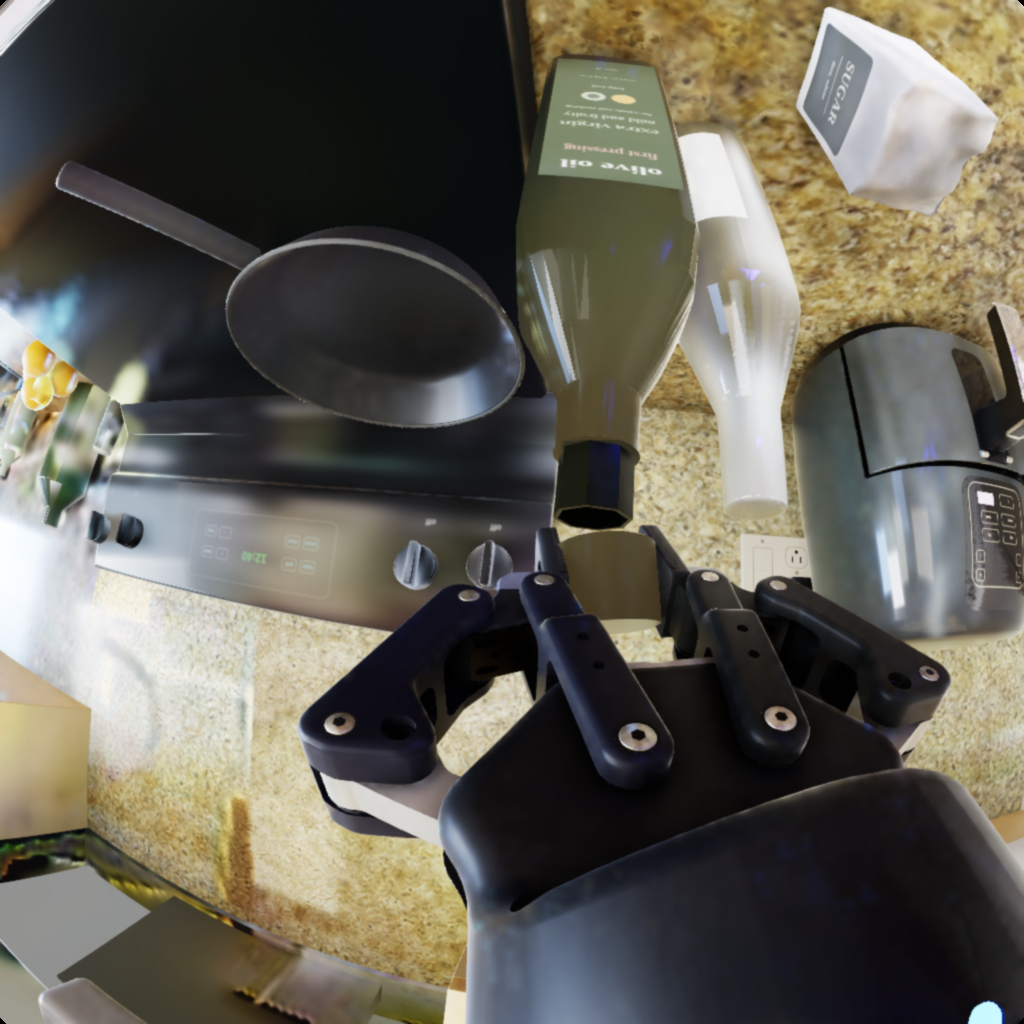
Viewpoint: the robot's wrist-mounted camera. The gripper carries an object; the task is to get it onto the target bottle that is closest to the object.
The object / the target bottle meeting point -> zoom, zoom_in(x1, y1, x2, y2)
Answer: zoom_in(510, 450, 700, 640)
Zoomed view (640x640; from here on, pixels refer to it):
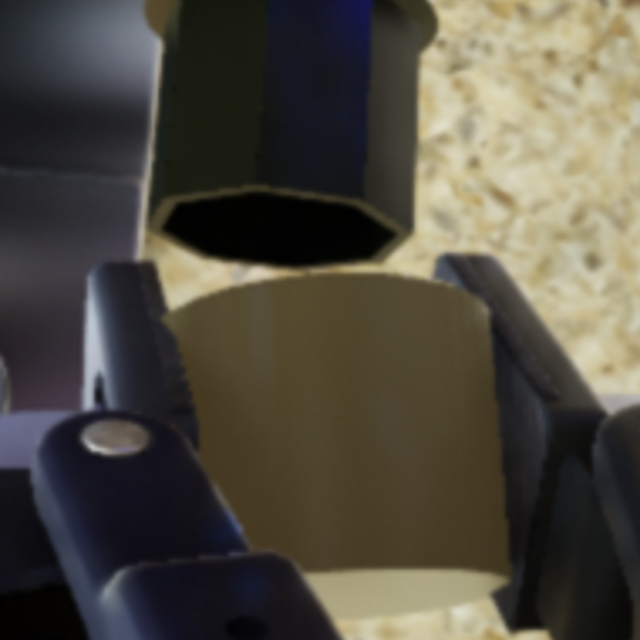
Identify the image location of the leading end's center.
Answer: (318, 326)
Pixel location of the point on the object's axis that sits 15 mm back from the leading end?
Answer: (328, 484)
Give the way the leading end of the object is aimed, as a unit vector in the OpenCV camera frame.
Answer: [-0.01, -0.93, 0.37]
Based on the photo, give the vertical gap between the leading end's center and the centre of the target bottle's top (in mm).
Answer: 11
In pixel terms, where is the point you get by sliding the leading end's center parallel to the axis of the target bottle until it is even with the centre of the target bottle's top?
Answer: (325, 217)
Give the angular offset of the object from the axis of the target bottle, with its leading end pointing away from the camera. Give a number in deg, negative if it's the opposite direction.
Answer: 2
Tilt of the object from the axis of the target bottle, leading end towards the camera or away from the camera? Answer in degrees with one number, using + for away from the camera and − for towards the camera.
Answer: 2
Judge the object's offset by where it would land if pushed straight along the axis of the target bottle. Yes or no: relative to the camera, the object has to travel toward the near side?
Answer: No
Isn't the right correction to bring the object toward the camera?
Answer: No
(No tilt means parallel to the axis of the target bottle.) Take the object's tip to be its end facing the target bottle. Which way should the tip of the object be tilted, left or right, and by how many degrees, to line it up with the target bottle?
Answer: Right, 8 degrees
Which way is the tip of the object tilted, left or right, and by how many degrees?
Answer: Left, 8 degrees
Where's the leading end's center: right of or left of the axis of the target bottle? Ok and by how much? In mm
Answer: 5 mm right
